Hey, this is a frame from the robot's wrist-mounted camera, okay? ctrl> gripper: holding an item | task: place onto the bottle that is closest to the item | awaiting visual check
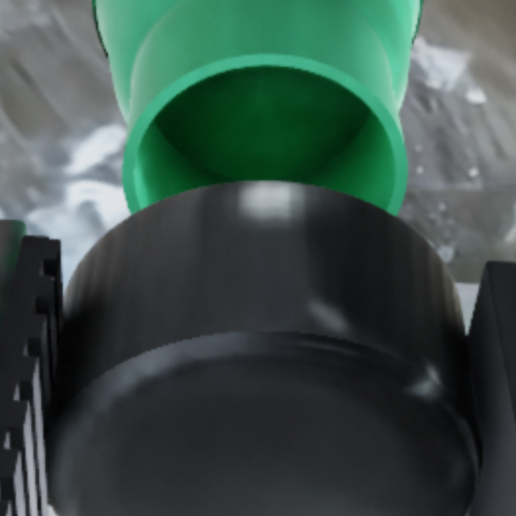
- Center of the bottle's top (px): (265, 179)
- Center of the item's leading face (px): (261, 331)
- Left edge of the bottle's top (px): (120, 184)
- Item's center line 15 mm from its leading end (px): (262, 467)
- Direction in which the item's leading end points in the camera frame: [0.00, -0.65, 0.76]
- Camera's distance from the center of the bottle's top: 12.6 cm
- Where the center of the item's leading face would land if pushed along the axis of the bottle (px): (257, 217)
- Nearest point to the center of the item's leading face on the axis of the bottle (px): (269, 291)
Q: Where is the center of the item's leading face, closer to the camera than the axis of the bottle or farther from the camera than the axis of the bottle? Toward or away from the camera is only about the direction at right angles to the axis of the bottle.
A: Farther
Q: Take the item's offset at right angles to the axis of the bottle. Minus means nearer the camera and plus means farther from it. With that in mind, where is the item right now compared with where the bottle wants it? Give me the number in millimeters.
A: +4.6 mm
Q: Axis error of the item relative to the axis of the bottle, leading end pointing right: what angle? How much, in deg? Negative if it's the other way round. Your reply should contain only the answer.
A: +1
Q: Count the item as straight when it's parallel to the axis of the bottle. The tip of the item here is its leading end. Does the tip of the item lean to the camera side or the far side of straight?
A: It leans to the camera side, by 5°.
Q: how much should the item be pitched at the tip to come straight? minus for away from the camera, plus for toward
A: -5°
